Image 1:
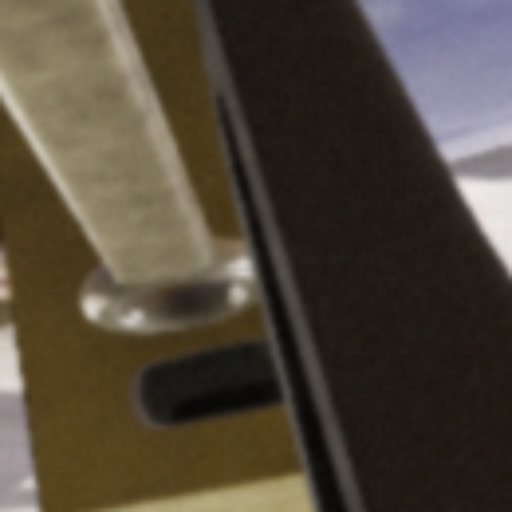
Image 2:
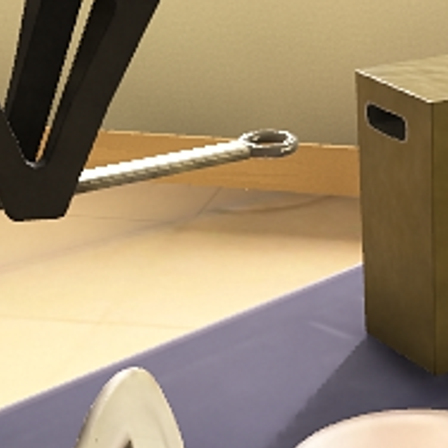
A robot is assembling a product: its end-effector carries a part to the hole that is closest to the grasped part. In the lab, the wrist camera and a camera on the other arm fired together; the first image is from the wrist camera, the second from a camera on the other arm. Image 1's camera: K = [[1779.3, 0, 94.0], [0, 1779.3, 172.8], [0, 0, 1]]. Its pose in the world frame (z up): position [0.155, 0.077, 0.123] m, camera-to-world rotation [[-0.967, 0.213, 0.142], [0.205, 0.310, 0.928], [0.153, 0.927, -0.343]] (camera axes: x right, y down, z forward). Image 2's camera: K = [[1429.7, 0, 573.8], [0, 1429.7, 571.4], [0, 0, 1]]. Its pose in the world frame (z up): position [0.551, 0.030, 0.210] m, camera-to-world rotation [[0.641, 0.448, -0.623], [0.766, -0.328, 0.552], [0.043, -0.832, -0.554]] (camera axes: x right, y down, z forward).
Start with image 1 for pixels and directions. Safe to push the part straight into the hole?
Yes. It's lined up and straight, so guide it straight in.
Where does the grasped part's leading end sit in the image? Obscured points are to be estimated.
[190, 312]
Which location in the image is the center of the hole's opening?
[232, 378]
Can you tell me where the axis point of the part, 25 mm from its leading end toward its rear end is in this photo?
[150, 234]
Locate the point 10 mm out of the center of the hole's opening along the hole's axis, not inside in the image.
[220, 359]
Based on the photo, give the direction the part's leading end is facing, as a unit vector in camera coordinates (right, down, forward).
[0.18, 0.34, 0.92]
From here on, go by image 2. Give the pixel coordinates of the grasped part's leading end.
[295, 138]
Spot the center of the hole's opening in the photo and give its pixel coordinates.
[386, 122]
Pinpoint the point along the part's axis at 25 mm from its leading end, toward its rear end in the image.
[218, 154]
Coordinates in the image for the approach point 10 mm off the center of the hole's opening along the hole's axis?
[358, 127]
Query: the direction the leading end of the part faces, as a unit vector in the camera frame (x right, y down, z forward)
[0.78, -0.34, 0.52]
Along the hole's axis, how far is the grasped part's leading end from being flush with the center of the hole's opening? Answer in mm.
32 mm
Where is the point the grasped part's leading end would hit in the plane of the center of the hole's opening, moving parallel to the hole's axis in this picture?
[386, 122]
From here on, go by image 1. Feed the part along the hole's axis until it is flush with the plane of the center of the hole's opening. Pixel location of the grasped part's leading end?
[233, 379]
